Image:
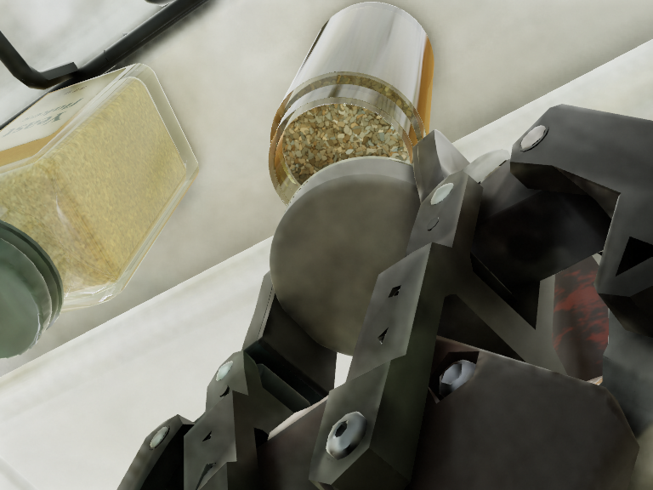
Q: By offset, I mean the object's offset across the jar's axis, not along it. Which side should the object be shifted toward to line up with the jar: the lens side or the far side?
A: the lens side
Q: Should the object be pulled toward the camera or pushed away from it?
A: pulled
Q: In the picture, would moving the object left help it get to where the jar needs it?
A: Yes
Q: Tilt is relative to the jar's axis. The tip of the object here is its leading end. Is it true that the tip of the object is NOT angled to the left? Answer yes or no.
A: yes
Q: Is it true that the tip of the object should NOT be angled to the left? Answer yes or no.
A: no
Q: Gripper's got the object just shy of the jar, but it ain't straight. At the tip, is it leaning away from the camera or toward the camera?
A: Away
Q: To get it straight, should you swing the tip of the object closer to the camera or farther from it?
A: closer
